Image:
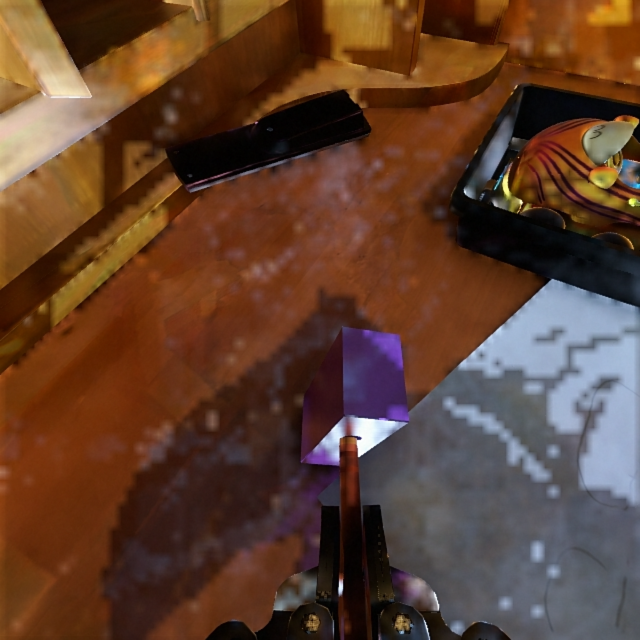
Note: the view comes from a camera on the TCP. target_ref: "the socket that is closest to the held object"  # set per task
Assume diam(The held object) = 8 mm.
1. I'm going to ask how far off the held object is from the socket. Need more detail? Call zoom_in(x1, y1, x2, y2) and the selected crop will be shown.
zoom_in(280, 410, 390, 520)
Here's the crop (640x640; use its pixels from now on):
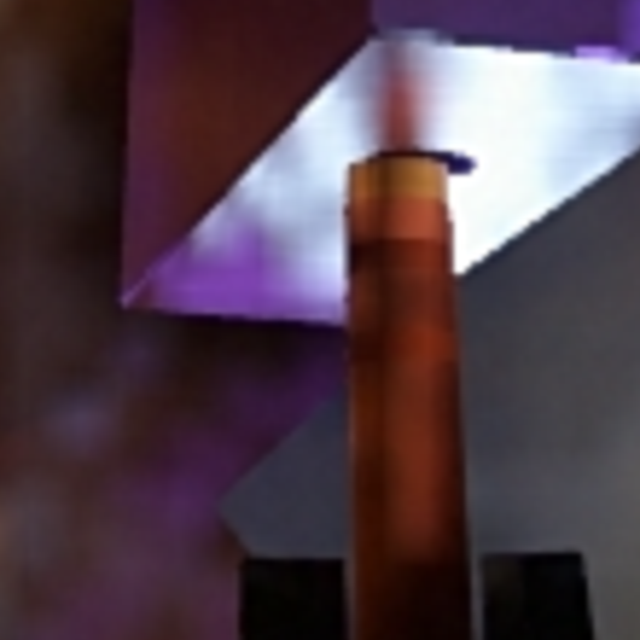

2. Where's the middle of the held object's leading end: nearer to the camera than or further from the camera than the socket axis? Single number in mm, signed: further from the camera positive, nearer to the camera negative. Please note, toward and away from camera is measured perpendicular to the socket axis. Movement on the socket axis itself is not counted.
-1

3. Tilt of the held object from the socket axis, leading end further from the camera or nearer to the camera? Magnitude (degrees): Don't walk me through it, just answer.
nearer, 1 degree

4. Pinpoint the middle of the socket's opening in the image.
(418, 164)

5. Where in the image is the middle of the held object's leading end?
(396, 167)

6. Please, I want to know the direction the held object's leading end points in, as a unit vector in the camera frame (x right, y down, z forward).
[0.00, -0.85, 0.53]

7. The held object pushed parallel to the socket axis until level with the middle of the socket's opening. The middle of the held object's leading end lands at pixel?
(396, 162)

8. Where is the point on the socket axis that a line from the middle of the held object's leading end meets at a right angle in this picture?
(418, 169)

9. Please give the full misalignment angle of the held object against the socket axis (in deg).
1 degree
